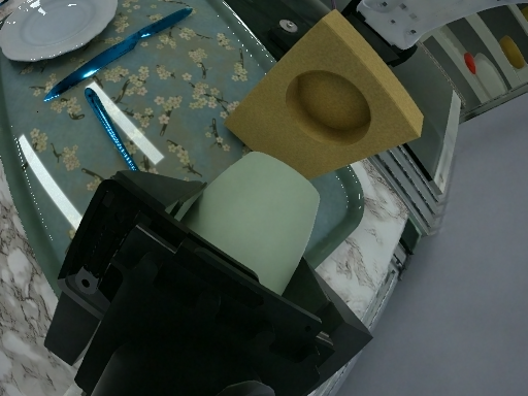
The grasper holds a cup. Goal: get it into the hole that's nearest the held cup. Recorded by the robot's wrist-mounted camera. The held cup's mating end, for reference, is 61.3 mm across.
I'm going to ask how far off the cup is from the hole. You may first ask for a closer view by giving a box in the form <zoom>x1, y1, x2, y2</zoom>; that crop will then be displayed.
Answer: <zoom>100, 0, 370, 270</zoom>
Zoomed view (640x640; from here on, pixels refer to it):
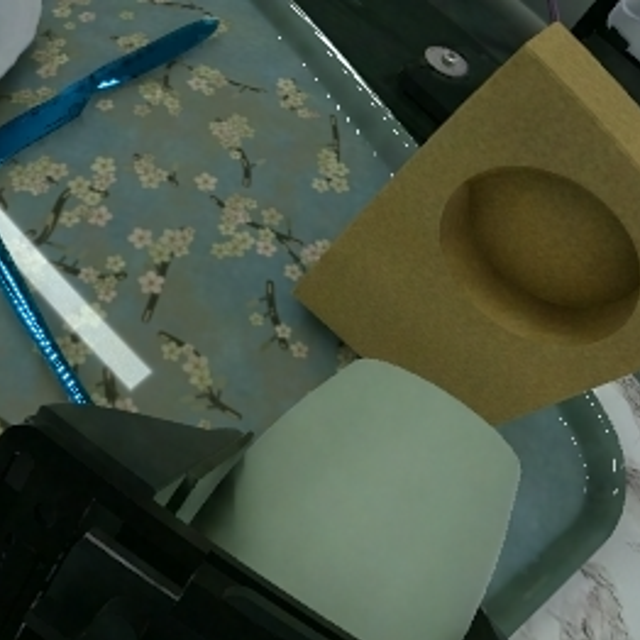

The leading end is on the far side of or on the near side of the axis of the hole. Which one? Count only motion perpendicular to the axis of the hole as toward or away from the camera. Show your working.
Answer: Leading end at [436, 418], hole at [536, 262]
Gap along the axis ≈ 57.5 mm
Pushed straight in, it lands at [523, 283]
Its miss has a component of 24.4 px to the far side
Scale that way ≈ 2.49 px/mm
Offset = 24.4 / 2.49 = 9.8 mm
=> far side

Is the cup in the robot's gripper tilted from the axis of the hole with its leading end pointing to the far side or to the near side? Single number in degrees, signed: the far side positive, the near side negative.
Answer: -19
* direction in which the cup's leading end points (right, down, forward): [0.55, -0.82, 0.14]
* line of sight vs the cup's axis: 76 degrees
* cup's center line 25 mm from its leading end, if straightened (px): [386, 496]
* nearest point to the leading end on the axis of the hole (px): [448, 398]
